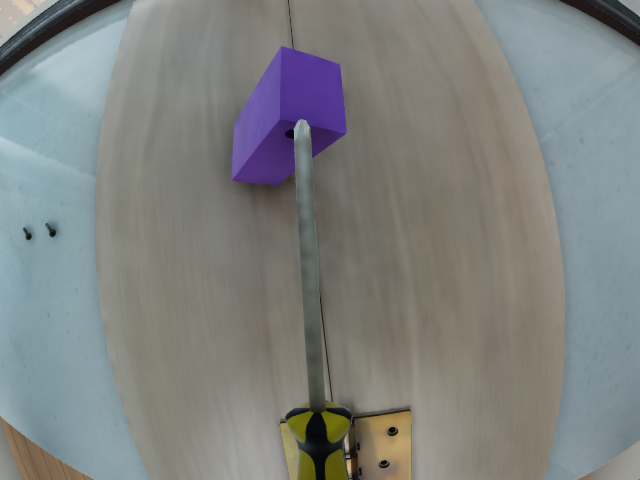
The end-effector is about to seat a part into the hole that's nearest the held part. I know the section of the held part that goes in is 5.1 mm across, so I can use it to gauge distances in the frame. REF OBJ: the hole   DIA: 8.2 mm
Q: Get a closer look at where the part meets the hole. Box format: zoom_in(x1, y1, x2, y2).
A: zoom_in(180, 30, 380, 230)
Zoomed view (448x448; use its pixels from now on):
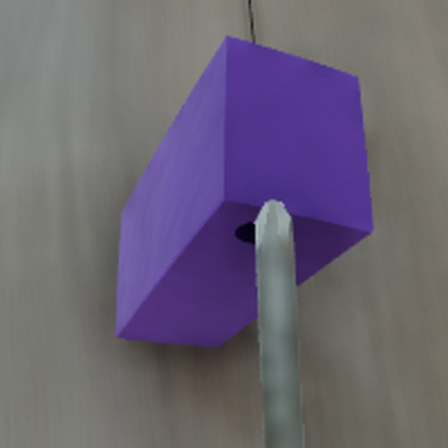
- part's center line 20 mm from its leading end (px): [278, 337]
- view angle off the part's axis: 64°
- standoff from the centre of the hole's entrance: 3 mm
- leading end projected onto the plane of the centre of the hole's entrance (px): [272, 180]

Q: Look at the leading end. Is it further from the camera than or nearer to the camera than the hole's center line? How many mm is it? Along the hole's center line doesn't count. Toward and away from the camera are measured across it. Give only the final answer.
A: 16 mm nearer

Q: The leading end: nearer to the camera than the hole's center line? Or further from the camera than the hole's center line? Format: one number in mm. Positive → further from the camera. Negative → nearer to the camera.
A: -16
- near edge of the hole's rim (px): [259, 220]
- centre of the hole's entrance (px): [259, 232]
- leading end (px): [272, 201]

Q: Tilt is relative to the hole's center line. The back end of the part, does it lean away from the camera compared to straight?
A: Yes

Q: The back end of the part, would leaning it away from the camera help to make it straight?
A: No
